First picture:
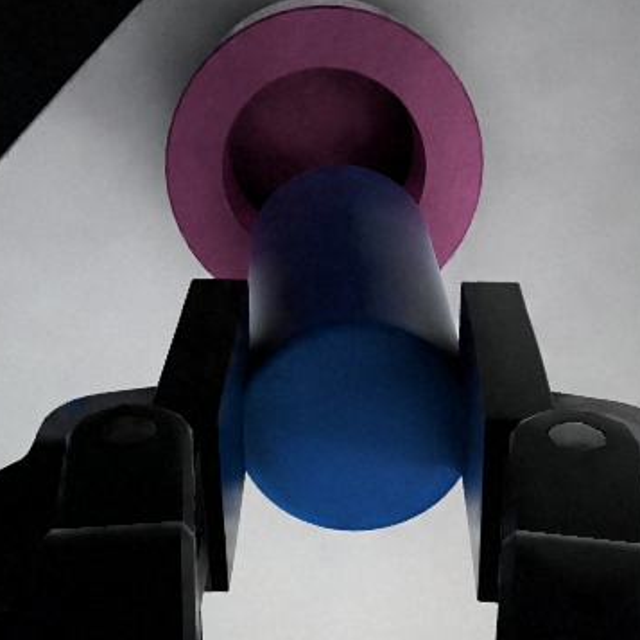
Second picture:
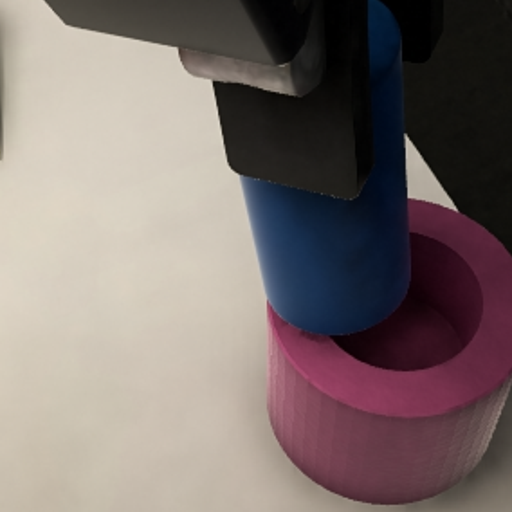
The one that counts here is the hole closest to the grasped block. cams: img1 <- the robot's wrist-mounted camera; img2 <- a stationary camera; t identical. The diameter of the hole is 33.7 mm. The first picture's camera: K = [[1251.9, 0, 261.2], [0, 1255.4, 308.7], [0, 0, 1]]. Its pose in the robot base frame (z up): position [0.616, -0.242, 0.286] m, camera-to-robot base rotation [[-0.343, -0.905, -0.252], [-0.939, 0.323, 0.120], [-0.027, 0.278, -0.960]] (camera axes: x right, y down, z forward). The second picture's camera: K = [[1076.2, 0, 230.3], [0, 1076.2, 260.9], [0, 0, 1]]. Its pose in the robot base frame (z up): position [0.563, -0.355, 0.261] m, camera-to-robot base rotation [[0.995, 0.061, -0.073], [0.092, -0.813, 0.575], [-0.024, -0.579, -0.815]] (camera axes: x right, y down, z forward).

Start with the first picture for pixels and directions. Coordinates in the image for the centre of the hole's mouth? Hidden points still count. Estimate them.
(323, 169)
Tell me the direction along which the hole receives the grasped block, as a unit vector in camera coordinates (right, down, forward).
[0.03, -0.28, 0.96]
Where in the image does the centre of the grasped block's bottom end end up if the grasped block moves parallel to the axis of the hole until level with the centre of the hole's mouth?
(339, 243)
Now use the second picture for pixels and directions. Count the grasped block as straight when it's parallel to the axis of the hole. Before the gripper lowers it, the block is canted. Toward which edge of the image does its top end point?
Left
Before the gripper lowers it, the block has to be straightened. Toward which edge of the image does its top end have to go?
Right
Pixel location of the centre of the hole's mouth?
(398, 297)
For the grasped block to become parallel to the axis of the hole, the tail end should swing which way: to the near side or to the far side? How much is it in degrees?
2.4° to the near side
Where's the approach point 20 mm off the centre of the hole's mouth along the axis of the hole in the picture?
(410, 237)
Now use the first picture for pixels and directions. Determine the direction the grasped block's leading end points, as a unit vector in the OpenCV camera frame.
[0.03, -0.41, 0.91]
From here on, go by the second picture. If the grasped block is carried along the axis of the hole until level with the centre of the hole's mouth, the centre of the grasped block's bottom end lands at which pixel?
(335, 286)
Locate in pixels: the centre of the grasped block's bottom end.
(336, 277)
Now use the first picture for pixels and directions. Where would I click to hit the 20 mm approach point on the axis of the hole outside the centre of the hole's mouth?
(326, 192)
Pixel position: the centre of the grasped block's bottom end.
(339, 247)
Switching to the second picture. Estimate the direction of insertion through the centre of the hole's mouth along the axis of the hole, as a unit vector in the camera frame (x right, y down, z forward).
[0.02, 0.58, 0.81]
